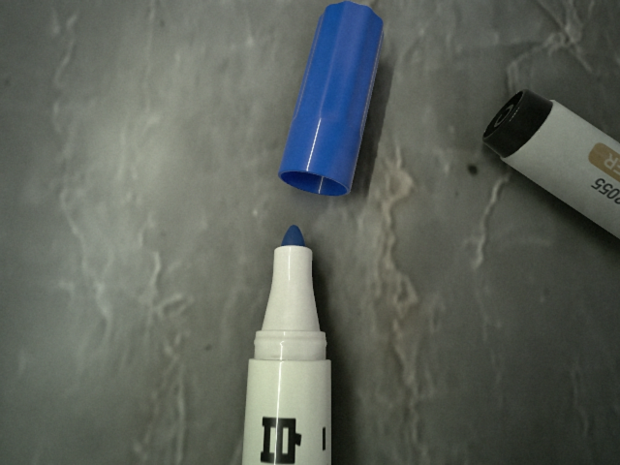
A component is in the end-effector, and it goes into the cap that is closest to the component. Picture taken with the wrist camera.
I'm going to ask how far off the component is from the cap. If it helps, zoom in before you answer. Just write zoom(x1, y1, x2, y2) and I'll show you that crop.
zoom(150, 120, 460, 430)
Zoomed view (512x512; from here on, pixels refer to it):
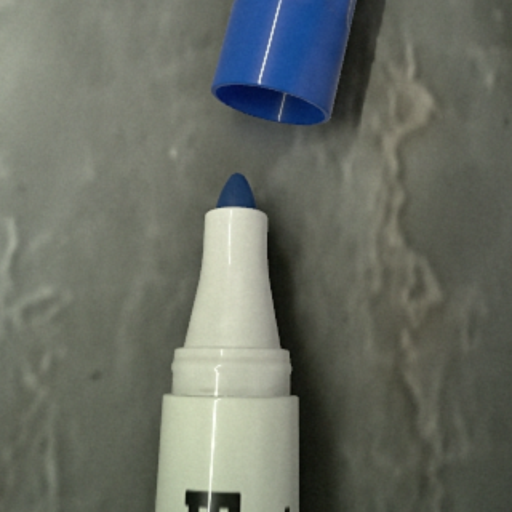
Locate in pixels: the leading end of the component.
(237, 173)
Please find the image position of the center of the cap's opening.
(270, 105)
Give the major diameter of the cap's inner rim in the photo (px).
106 px
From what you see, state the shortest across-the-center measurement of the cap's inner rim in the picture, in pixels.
28 px
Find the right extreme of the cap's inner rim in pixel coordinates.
(322, 118)
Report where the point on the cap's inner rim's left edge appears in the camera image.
(217, 92)
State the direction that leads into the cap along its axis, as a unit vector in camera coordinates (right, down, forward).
[0.23, -0.96, 0.14]
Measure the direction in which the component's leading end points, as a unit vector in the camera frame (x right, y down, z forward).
[0.02, -0.95, 0.30]
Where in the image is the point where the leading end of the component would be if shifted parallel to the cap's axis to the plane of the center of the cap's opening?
(254, 102)
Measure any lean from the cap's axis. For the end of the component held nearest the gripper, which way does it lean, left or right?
right
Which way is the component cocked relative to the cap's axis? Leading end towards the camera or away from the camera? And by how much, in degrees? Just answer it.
away, 10 degrees
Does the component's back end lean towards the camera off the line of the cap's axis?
yes
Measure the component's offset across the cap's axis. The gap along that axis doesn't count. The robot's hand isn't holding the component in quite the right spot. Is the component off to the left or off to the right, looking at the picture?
It's off to the left.
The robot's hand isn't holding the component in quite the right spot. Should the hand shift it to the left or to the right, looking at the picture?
It should shift it to the right.
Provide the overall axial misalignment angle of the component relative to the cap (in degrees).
15 degrees
